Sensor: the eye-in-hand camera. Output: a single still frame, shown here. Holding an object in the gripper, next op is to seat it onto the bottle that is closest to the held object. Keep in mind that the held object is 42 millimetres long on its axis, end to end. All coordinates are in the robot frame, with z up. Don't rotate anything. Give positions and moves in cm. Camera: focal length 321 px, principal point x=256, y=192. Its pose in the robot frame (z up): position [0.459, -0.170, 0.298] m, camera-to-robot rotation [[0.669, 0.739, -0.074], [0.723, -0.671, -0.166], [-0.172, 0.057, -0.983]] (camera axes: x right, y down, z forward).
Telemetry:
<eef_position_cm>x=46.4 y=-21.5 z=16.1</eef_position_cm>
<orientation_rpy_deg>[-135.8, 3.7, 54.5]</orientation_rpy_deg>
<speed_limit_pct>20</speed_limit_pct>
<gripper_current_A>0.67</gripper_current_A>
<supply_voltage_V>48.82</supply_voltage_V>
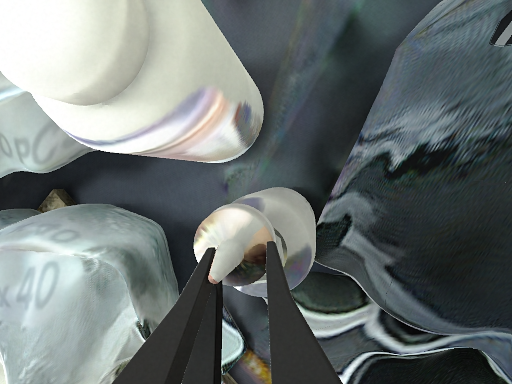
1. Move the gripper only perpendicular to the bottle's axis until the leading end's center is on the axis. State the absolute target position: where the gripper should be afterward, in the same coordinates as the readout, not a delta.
x=47.6 y=-22.0 z=16.1
